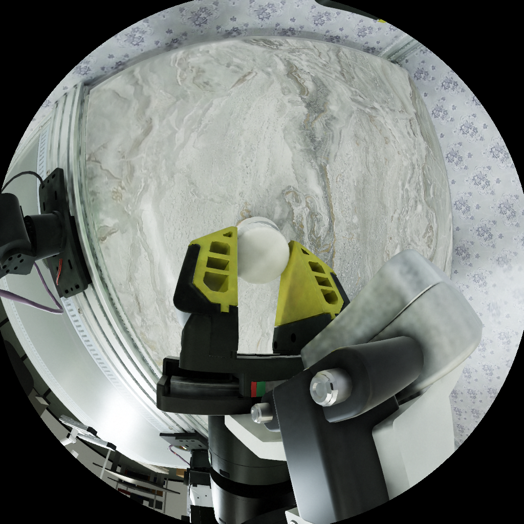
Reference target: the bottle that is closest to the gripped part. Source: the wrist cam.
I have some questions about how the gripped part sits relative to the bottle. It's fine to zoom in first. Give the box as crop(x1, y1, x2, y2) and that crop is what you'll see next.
crop(200, 200, 310, 310)
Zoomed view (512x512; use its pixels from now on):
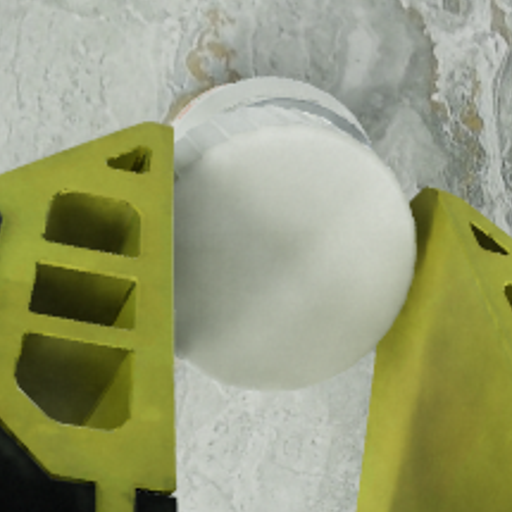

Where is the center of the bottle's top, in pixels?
[285, 202]

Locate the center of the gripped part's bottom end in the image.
[260, 235]

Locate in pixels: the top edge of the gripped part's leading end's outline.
[264, 104]

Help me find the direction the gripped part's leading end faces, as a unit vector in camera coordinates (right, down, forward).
[-0.27, -0.34, 0.90]

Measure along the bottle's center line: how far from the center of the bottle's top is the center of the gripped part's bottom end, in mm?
Hard to tell from nearly end-on: roughly 6 to 22 mm. A look from the side would help.

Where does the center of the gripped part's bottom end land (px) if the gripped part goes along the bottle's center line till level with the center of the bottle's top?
[253, 225]

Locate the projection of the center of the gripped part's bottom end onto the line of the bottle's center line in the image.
[295, 210]

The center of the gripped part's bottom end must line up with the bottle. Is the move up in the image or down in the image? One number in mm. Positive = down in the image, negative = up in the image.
-3.9

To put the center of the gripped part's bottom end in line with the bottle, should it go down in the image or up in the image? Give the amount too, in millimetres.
3.9 mm up

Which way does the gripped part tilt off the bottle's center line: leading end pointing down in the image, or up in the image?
Up

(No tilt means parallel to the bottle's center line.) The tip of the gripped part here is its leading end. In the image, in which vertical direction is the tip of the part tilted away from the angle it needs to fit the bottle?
Up

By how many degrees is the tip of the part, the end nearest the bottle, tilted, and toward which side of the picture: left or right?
7° to the left

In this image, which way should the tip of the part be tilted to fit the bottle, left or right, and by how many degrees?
Right, 7 degrees
